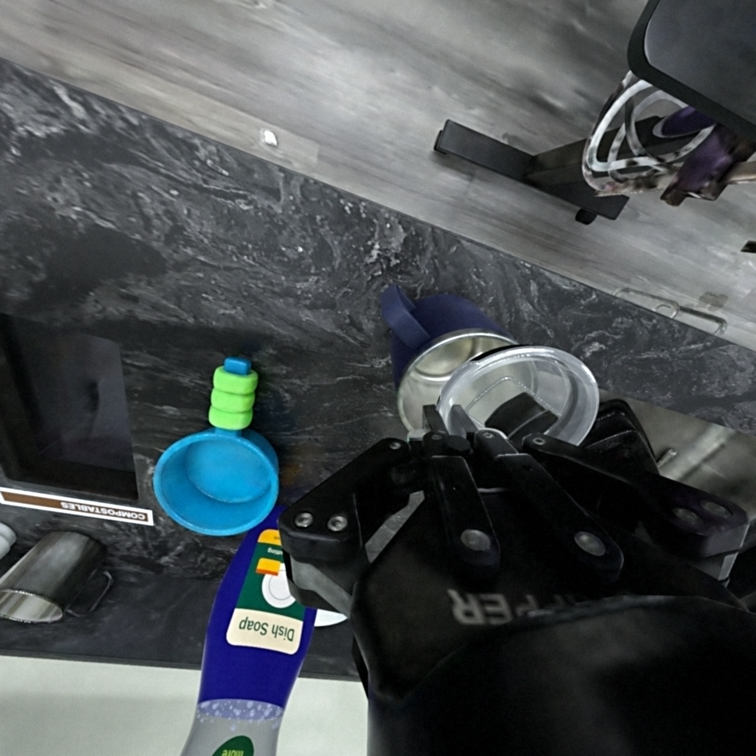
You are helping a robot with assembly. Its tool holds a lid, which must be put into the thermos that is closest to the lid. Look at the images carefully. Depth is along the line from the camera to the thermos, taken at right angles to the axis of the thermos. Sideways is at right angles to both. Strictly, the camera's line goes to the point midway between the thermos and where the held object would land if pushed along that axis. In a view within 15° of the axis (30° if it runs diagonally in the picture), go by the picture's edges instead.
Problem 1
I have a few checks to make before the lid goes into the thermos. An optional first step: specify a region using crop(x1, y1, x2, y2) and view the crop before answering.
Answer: crop(340, 310, 650, 620)
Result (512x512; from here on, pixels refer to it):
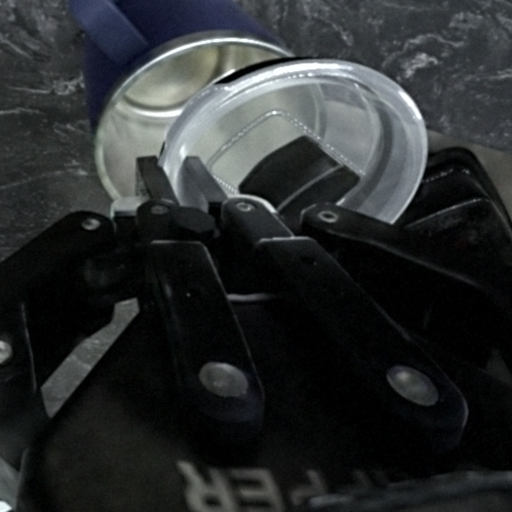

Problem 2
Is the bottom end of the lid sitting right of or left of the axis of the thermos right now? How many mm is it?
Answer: Right, 16.0 mm

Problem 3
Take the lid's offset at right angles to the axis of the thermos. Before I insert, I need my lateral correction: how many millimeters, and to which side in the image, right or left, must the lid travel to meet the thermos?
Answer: 16.0 mm, left
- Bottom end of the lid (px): (264, 153)

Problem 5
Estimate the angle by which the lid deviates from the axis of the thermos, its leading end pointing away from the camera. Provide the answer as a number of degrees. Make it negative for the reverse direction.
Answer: 2

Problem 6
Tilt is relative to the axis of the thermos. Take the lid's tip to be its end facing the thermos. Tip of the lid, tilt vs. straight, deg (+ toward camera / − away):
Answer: -2°
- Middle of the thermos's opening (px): (209, 146)
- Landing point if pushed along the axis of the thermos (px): (257, 143)
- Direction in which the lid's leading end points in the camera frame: [-0.01, -0.47, 0.88]
